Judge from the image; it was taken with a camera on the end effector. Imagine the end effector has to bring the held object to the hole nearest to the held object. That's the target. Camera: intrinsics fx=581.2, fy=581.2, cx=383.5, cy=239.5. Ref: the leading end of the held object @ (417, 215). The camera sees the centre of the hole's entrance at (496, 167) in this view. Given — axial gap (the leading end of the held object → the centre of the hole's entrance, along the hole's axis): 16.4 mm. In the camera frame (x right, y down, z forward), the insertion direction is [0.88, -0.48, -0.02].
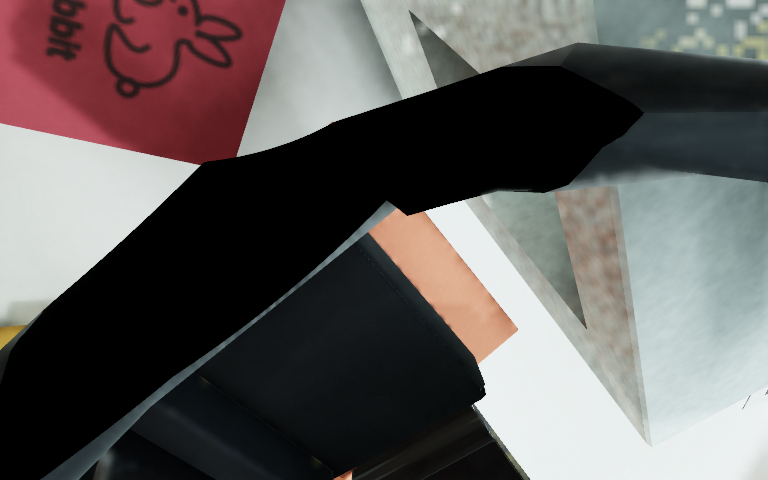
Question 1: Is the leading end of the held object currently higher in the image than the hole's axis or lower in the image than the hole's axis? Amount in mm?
lower, 1 mm

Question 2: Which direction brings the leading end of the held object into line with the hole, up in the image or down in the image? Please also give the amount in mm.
up, 1 mm

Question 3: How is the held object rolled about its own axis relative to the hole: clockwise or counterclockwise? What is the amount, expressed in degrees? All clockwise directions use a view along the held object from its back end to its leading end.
counterclockwise, 19°

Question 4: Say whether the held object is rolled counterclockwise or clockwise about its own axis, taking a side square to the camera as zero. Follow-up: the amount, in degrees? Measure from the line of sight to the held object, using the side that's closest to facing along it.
clockwise, 24°

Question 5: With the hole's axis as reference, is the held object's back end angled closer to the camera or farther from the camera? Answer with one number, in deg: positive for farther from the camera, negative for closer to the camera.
0

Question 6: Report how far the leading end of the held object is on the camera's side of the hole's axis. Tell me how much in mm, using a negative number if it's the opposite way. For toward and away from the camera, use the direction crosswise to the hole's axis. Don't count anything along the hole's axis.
-24

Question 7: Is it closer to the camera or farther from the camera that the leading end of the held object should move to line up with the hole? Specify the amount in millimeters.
closer, 24 mm

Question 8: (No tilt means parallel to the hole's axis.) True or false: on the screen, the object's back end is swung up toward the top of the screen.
False

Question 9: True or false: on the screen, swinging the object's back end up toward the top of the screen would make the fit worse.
False
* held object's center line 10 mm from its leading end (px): (385, 243)
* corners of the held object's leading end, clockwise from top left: (332, 120), (379, 155), (520, 330), (441, 252)
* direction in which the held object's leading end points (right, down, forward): [0.76, -0.65, -0.01]
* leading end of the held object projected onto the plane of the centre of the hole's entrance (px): (479, 181)
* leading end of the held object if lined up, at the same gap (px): (421, 208)
